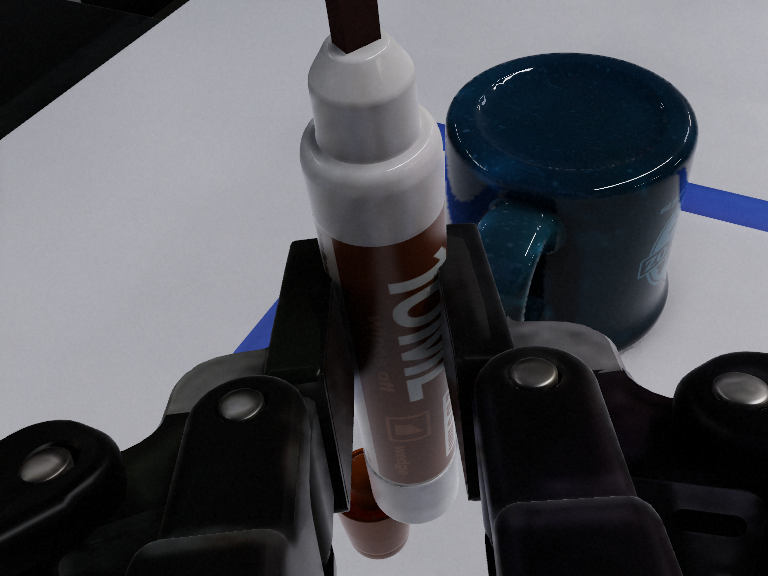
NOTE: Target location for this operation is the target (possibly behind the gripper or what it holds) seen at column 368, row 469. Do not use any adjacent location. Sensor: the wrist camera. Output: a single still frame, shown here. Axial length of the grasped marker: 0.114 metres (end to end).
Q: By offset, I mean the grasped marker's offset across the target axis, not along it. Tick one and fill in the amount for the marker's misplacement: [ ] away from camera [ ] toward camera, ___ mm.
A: Toward camera, 7.1 mm

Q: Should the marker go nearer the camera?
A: No

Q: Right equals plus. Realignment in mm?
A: -9.3 mm

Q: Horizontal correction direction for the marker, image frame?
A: left

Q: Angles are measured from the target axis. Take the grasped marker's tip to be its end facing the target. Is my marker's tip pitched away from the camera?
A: Yes.

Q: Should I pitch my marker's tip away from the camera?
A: No.
